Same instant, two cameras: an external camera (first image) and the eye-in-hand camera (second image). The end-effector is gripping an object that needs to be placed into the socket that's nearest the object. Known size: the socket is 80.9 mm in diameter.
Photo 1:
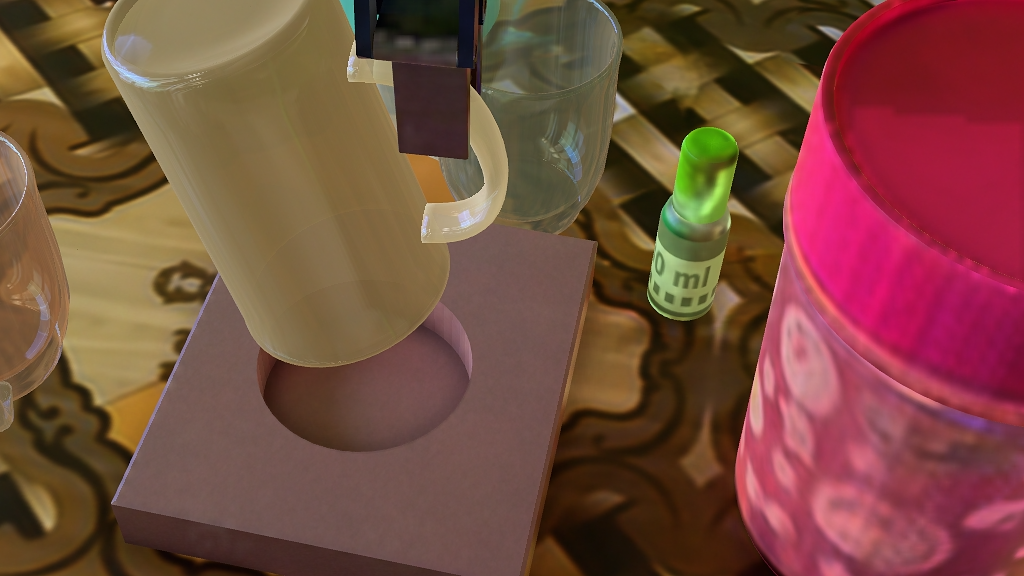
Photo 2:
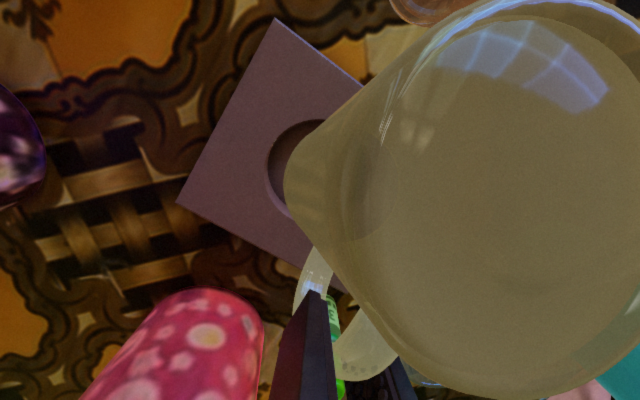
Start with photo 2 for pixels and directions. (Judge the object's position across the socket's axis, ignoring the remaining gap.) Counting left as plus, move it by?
15.3 mm
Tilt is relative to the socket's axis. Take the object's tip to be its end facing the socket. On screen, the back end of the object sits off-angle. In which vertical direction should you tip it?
Down
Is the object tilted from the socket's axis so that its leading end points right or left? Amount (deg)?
7° left
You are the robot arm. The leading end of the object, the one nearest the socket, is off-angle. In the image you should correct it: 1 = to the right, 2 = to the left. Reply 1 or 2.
1
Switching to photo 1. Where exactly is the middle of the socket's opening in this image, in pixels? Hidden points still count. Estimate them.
(365, 361)
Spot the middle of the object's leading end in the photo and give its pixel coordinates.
(347, 282)
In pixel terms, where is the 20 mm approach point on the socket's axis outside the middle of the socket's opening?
(362, 328)
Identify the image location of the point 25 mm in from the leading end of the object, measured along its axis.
(324, 236)
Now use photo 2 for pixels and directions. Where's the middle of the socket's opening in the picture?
(318, 175)
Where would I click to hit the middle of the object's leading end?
(344, 185)
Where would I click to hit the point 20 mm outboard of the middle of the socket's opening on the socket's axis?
(320, 182)
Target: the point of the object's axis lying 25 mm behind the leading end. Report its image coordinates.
(357, 186)
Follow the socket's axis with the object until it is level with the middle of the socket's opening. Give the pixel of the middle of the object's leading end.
(338, 175)
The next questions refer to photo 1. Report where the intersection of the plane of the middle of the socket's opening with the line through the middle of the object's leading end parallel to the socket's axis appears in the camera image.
(351, 331)
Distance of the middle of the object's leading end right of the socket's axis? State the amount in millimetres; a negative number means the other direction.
-4.1
